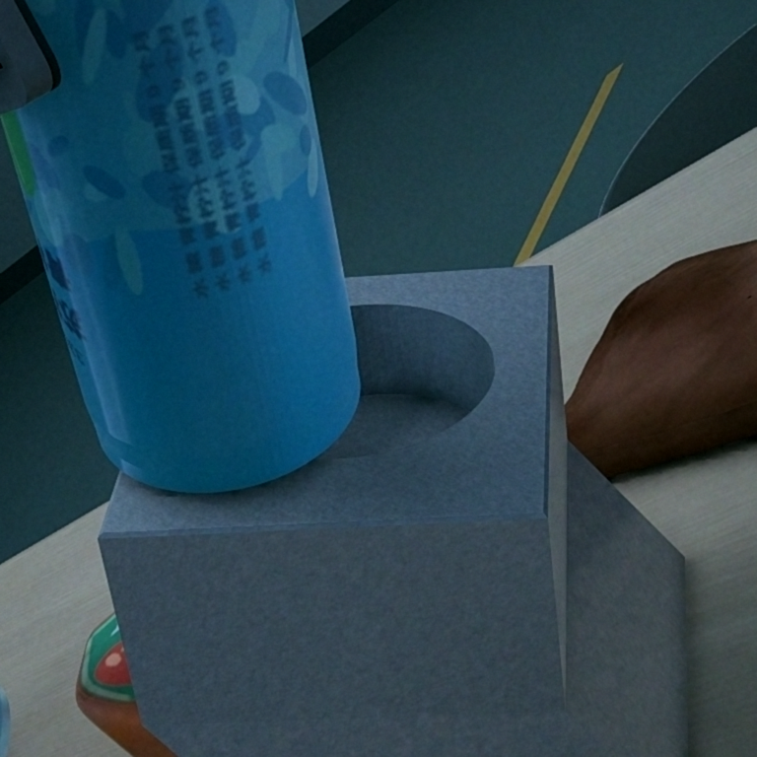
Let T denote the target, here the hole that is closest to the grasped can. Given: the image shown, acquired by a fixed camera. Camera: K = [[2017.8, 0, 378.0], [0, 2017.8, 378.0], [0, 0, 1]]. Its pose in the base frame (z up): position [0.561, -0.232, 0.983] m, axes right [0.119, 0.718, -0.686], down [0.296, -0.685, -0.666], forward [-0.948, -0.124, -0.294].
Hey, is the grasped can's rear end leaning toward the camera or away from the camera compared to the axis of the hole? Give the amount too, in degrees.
toward, 7°

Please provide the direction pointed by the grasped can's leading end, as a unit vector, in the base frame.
[-0.35, -0.51, -0.79]

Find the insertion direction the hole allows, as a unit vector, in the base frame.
[-0.24, -0.56, -0.80]

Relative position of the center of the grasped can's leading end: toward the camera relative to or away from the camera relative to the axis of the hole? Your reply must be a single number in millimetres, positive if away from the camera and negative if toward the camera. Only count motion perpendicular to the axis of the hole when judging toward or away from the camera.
-9.8

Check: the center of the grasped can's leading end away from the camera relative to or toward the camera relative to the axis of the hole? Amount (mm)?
toward, 9.8 mm

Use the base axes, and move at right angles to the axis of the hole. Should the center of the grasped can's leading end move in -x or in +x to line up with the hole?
-x
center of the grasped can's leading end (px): (228, 402)
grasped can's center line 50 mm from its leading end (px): (176, 185)
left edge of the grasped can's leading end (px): (97, 428)
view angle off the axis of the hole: 58°
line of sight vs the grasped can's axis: 51°
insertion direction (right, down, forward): [0.12, 0.84, 0.53]
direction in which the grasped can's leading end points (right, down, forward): [0.13, 0.77, 0.63]
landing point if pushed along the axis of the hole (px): (232, 424)
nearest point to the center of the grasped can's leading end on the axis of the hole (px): (349, 355)
